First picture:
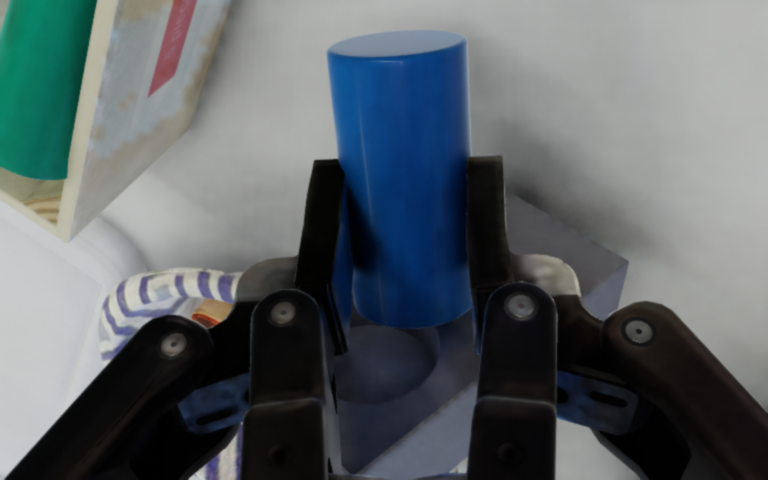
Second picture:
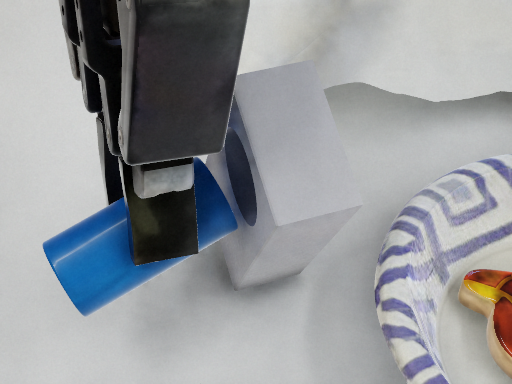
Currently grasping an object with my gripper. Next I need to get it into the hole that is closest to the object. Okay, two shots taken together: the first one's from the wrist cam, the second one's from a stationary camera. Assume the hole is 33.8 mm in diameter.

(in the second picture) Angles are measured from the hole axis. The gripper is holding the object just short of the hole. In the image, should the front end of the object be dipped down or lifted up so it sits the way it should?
down
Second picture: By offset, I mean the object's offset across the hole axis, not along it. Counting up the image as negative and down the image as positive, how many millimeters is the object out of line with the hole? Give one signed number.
+3.3 mm
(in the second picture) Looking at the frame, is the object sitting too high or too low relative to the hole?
Too low
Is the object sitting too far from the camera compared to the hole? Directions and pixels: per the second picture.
Yes
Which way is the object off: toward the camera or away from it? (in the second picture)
Away from the camera, 14.1 mm.
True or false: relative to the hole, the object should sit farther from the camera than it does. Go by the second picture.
False
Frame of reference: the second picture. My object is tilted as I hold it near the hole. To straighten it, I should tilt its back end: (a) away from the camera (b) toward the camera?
b
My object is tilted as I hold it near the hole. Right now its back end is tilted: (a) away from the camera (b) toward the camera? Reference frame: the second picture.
a
